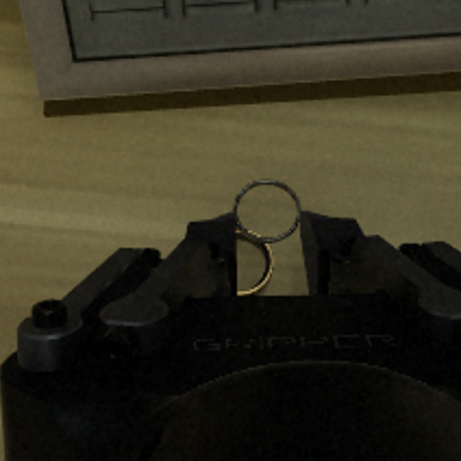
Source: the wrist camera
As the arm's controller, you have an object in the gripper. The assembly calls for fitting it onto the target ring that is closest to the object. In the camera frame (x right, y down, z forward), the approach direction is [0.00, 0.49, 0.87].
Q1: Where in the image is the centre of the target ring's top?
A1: (239, 260)
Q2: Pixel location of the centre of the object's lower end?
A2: (267, 212)
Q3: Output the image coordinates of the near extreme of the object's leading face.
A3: (267, 244)
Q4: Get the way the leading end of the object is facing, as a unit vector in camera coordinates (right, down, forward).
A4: [-0.01, 0.54, 0.84]
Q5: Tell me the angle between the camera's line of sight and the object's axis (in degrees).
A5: 24.9 degrees
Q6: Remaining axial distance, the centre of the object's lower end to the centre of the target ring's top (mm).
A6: 7.3 mm
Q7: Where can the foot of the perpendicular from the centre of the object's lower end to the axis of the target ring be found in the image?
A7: (239, 252)
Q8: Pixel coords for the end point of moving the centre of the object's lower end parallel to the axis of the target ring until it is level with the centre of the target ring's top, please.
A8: (266, 220)
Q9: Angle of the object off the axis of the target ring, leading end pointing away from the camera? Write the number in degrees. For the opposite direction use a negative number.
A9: -3.0
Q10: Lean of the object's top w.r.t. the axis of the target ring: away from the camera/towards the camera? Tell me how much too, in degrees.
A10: Away, 3.0 degrees
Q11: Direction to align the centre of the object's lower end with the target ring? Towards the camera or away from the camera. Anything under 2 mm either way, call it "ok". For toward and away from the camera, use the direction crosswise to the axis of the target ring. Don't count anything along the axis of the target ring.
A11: Towards
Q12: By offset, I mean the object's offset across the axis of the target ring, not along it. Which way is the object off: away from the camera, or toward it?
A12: away
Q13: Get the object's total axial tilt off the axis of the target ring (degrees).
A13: 3.1 degrees
